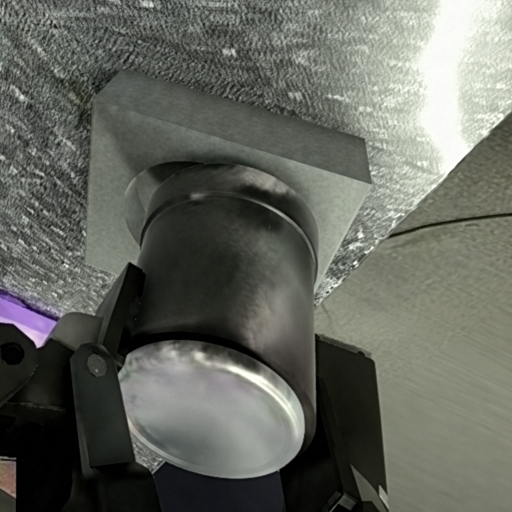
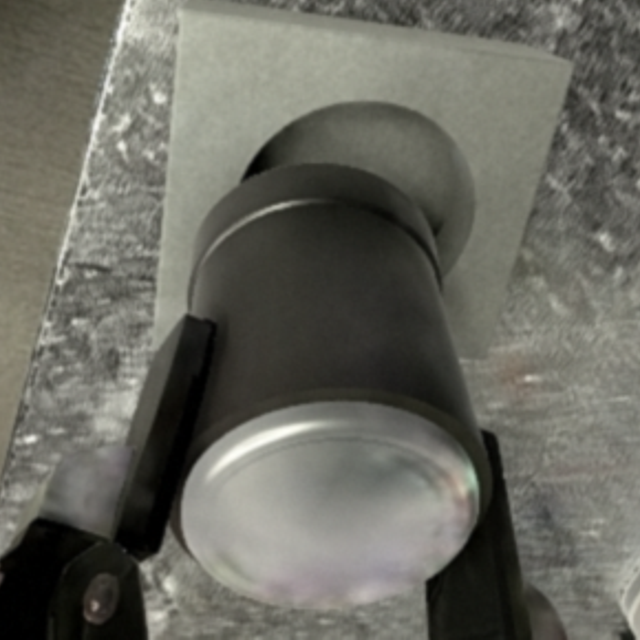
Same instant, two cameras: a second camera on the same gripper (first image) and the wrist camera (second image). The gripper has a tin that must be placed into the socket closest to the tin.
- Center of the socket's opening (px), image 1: [200, 227]
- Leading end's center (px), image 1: [229, 234]
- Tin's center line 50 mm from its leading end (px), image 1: [212, 344]
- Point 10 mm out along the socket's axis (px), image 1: [194, 244]
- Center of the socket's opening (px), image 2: [357, 218]
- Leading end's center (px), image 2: [313, 269]
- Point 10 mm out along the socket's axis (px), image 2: [363, 235]
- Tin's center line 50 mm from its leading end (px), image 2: [325, 418]
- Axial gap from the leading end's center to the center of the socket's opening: 10 mm
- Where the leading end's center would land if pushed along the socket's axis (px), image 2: [310, 251]
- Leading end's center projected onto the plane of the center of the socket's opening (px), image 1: [233, 217]

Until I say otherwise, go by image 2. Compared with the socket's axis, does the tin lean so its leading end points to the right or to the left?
Right

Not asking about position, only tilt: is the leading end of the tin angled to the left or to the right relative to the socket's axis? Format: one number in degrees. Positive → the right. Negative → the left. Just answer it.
5.4

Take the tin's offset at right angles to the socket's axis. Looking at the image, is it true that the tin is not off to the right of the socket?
Yes

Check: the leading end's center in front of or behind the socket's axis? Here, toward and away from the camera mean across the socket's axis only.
Behind

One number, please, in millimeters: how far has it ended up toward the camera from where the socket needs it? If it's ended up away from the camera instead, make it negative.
-6 mm

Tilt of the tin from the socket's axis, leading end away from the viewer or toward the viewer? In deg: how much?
Toward, 3.6°

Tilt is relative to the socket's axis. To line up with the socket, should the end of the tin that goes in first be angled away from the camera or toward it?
away
